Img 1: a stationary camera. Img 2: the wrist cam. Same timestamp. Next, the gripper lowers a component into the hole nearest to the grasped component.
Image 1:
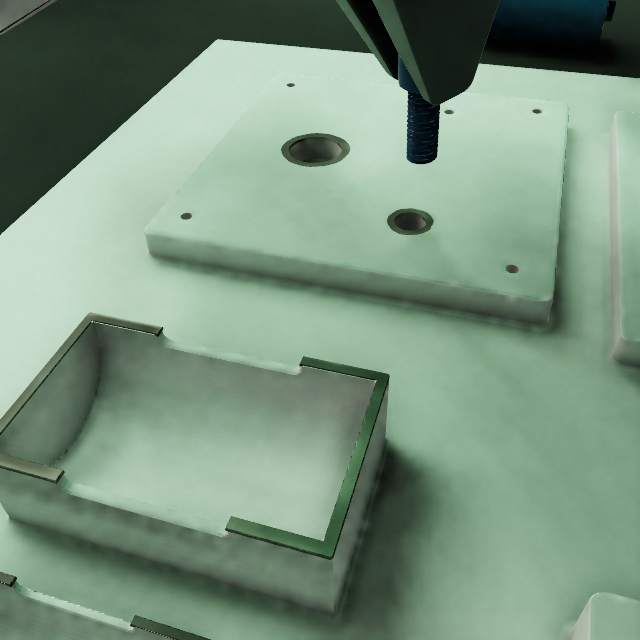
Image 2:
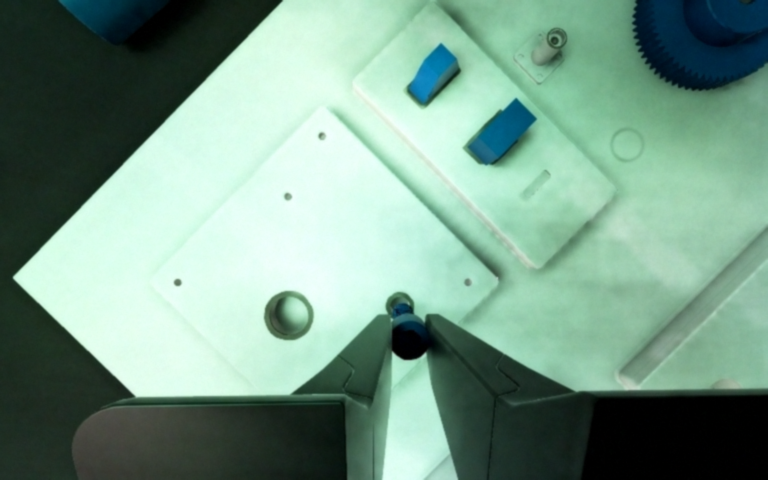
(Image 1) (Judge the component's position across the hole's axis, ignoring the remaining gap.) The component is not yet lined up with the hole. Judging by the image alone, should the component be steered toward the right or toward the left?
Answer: Toward the left
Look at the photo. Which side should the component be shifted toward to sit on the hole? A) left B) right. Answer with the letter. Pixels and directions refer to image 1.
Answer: A
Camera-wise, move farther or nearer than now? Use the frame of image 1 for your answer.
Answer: Nearer
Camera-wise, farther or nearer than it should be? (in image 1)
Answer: Farther
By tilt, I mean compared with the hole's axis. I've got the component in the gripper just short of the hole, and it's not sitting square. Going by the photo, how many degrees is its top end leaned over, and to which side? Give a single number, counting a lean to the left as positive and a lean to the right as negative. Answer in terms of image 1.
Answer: 2°
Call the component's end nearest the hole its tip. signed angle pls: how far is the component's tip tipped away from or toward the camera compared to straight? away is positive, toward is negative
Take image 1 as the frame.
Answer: +3°
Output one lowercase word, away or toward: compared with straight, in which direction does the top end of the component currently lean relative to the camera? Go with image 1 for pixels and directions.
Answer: toward
